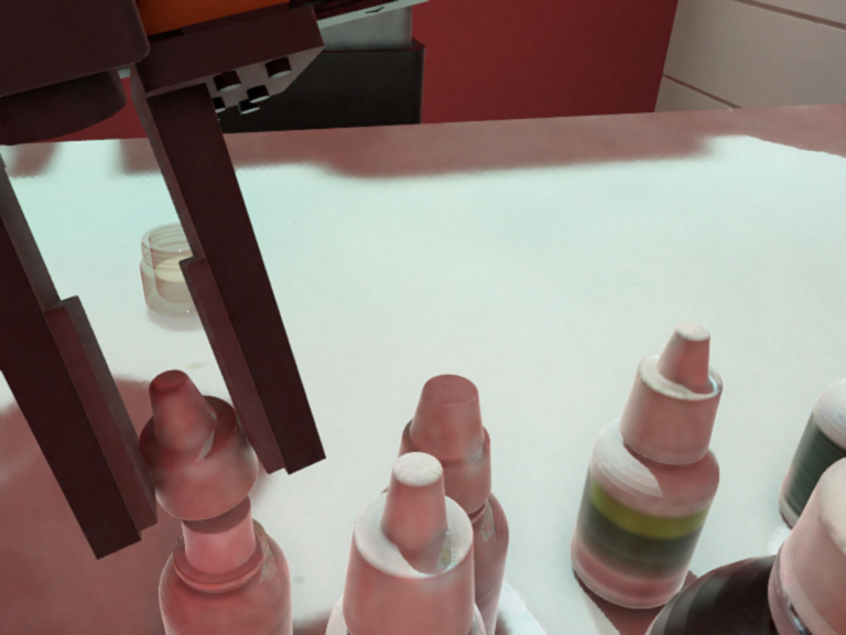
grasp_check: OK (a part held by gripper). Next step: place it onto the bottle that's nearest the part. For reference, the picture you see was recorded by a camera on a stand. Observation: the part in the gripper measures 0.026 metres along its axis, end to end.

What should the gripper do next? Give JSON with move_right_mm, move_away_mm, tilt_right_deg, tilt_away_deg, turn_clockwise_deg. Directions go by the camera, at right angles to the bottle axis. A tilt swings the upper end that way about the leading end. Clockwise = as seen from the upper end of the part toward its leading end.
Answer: {"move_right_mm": 0.6, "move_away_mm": -2.2, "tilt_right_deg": 10, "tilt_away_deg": 5, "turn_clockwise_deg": 0}
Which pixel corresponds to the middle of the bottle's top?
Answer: (215, 507)
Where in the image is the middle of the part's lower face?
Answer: (208, 479)
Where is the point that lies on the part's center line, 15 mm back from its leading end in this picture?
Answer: (186, 424)
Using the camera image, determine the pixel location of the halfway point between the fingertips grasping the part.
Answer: (207, 476)
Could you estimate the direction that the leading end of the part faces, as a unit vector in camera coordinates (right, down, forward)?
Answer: [0.08, 0.77, 0.64]
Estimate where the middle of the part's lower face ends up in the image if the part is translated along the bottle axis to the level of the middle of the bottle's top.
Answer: (211, 500)
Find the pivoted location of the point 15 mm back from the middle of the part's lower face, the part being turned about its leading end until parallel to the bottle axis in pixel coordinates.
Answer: (200, 416)
